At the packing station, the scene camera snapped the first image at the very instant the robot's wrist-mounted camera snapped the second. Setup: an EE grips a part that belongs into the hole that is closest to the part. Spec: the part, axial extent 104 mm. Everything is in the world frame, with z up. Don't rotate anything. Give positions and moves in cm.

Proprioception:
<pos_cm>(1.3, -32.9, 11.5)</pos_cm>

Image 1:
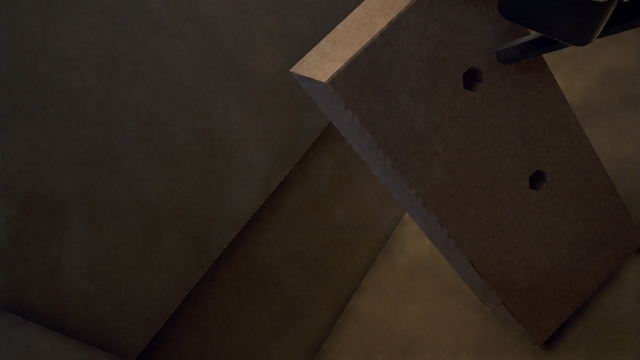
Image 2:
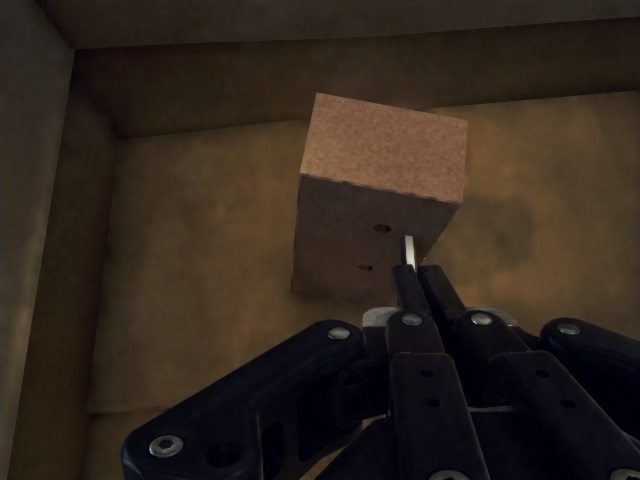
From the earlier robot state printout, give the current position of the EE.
(1.3, -32.9, 11.5)
